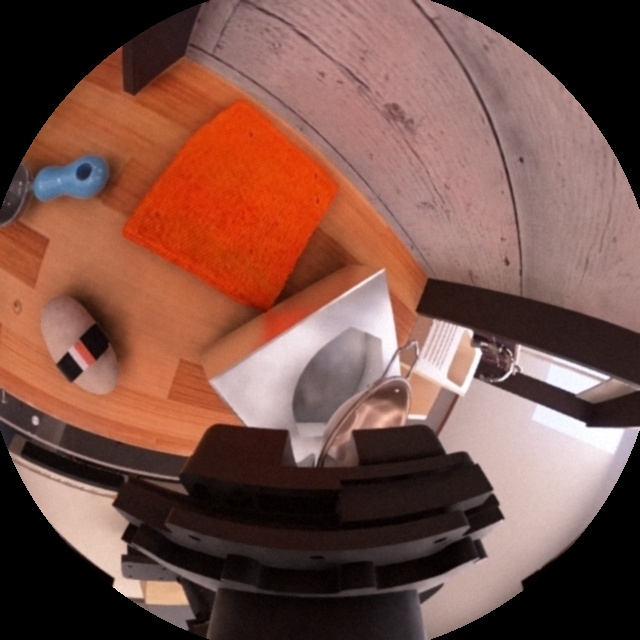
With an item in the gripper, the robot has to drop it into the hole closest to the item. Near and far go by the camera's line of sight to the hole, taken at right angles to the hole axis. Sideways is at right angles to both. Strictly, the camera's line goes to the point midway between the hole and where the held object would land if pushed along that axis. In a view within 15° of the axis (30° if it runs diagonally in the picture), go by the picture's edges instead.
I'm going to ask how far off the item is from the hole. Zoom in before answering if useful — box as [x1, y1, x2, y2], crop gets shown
[220, 290, 460, 530]
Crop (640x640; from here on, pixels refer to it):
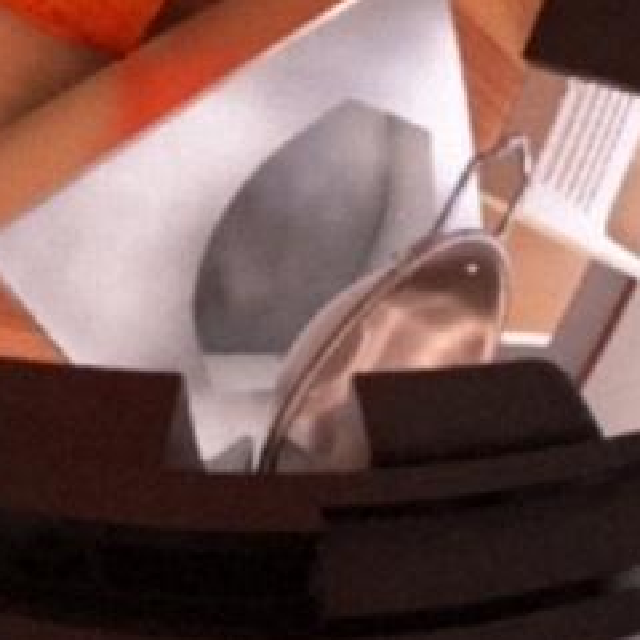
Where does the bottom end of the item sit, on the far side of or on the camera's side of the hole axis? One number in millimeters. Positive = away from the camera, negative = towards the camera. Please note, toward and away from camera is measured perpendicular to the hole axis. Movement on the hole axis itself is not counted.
24
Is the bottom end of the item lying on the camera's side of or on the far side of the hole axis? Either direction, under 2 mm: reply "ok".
far side
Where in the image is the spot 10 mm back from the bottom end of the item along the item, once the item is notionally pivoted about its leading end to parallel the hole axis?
(352, 371)
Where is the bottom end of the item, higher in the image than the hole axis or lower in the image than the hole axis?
lower
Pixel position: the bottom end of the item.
(330, 353)
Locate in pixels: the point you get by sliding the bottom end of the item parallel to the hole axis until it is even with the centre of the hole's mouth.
(322, 347)
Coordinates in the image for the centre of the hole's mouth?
(329, 260)
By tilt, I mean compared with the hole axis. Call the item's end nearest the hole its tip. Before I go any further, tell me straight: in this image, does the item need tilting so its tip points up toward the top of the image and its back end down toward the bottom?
Yes
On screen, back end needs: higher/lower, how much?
Lower, 4°
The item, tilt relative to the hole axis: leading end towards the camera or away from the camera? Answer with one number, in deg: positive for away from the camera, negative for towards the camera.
-1
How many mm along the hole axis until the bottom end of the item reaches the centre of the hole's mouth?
4 mm
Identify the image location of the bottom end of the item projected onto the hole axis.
(338, 266)
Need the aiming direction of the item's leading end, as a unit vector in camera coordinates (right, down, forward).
[-0.63, -0.21, 0.75]
